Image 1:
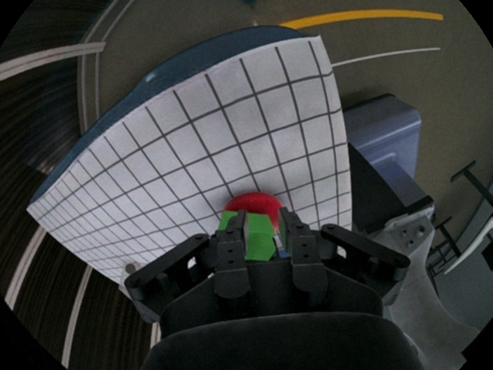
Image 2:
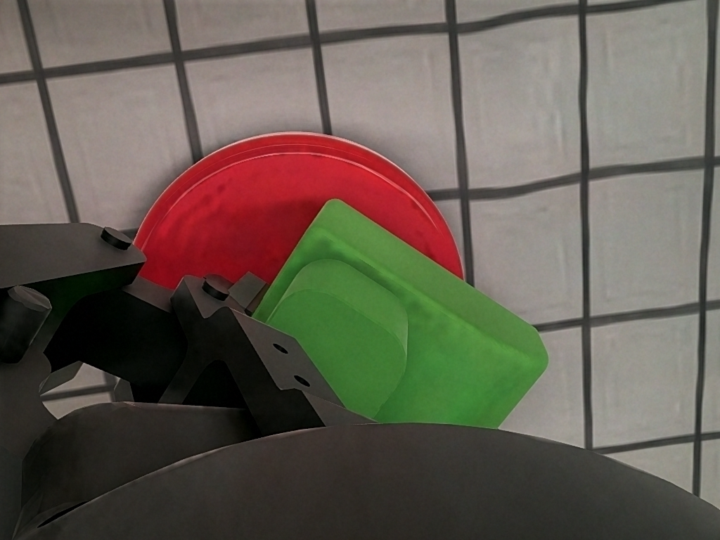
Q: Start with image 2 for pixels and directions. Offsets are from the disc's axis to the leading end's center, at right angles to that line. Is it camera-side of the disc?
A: No.

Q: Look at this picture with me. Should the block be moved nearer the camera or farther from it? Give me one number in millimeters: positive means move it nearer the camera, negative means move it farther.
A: +10.3 mm

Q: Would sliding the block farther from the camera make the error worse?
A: Yes

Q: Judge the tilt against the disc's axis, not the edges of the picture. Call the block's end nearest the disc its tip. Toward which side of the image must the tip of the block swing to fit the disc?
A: Left

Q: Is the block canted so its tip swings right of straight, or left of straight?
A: Right

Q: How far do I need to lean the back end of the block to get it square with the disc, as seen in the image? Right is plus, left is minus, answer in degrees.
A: 8°

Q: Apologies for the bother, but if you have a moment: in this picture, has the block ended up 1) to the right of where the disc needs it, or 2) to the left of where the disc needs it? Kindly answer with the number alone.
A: 1

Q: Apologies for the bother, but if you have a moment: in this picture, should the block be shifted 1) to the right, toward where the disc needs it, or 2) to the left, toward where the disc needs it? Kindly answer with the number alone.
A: 2

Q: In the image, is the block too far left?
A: No
